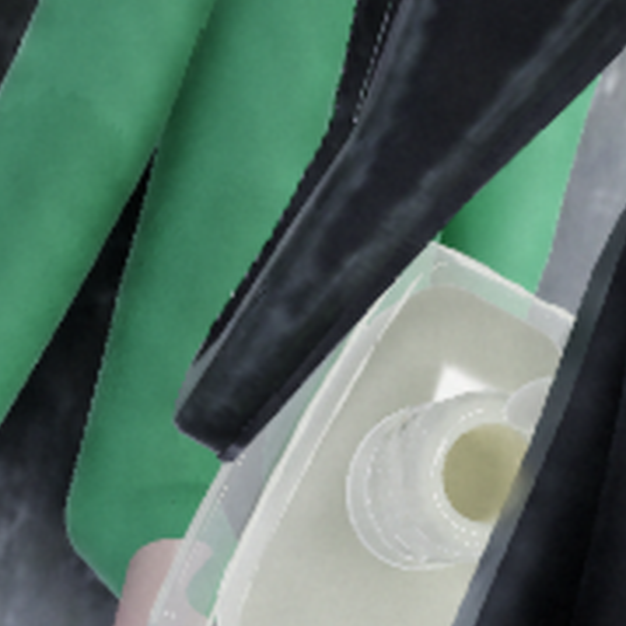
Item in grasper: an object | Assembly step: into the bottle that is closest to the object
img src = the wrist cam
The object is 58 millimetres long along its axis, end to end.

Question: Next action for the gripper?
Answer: Tilt the object's tail end 7° up in the image, pivoting on its leading end. Shift the object 3.7 mm down in the image. Then push it straight in.
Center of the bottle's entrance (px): [491, 472]
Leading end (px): [521, 405]
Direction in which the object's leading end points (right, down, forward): [-0.52, 0.14, 0.84]
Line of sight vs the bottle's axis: 21°
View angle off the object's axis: 24°
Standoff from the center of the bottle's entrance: 8.2 mm
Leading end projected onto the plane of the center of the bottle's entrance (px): [477, 419]
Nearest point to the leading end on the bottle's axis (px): [535, 461]
